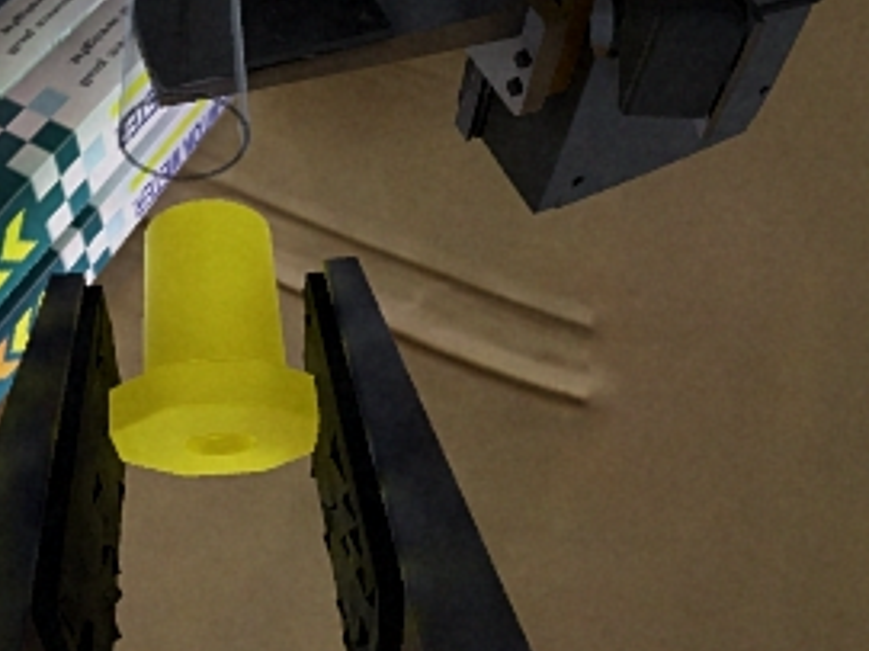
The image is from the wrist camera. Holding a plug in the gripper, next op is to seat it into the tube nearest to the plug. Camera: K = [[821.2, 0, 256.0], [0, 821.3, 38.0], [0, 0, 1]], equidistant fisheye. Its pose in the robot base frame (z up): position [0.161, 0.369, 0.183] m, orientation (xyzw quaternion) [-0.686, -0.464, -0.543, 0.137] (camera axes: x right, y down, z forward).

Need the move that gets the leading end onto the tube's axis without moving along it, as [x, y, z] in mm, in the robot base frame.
[0.0, -1.6, -2.4]
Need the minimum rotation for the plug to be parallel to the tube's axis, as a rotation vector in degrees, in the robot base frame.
[1, -1, -1]
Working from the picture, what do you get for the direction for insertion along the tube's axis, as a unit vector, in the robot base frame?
[-0.05, 0.84, -0.55]
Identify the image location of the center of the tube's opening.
(183, 140)
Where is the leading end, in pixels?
(207, 234)
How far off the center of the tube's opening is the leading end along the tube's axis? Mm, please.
16.4 mm
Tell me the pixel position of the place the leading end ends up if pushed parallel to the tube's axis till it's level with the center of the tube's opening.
(204, 139)
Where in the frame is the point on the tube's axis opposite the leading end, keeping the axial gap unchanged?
(184, 235)
